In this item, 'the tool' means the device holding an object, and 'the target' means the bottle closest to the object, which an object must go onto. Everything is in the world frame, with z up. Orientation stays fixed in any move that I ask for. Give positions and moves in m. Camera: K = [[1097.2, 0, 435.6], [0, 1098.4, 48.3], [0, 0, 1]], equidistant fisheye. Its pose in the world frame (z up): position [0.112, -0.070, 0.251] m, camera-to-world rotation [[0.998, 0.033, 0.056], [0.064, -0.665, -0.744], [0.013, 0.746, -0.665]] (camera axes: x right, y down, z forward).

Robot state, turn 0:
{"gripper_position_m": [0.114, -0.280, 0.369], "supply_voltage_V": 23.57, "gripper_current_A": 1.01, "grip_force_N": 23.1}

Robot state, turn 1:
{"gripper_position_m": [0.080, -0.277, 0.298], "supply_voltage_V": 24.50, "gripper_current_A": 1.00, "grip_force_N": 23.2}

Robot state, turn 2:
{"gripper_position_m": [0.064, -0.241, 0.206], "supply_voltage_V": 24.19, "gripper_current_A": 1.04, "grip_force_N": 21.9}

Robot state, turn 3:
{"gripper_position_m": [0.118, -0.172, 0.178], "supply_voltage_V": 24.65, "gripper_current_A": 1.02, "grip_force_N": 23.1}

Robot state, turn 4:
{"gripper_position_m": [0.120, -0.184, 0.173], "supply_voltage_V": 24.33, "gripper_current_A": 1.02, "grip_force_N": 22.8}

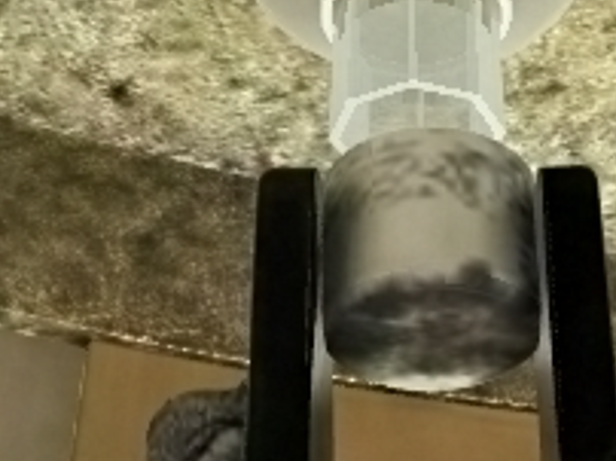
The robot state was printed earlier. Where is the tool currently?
[0.120, -0.184, 0.173]
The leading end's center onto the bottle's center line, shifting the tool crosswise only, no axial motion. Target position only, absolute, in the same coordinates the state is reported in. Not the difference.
[0.118, -0.178, 0.173]
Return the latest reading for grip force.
22.8 N
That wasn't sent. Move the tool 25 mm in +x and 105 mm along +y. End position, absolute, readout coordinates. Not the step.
[0.145, -0.079, 0.173]
